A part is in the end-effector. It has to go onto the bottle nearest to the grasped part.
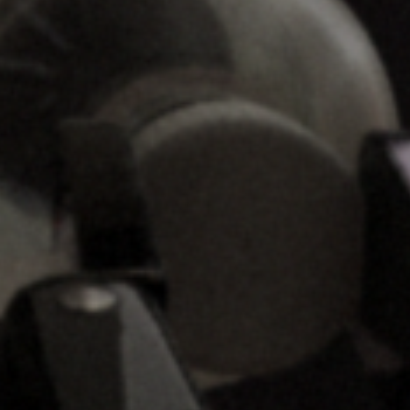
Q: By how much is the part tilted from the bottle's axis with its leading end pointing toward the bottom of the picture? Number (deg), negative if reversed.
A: 0

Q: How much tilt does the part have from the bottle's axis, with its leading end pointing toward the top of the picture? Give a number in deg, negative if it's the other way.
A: 0

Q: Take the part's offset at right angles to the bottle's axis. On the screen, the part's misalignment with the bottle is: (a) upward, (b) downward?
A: (b) downward

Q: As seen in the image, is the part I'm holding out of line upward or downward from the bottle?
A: downward

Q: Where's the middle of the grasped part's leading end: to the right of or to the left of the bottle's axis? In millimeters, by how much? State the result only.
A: 1.4 mm right

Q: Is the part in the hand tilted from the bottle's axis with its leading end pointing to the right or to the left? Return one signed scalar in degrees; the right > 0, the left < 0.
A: -1
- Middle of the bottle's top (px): [193, 192]
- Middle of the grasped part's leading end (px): [221, 227]
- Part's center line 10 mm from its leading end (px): [236, 243]
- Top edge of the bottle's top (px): [195, 68]
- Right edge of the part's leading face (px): [350, 228]
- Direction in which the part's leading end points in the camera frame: [0.02, -0.11, 0.99]

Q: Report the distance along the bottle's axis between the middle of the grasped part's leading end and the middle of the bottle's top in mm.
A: Can't tell exactly when looking along the axis: probably 10 to 30 mm. A look from the side would settle it.
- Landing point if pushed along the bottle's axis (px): [204, 208]
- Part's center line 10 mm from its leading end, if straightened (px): [235, 244]
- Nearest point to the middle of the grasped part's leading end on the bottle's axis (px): [209, 211]
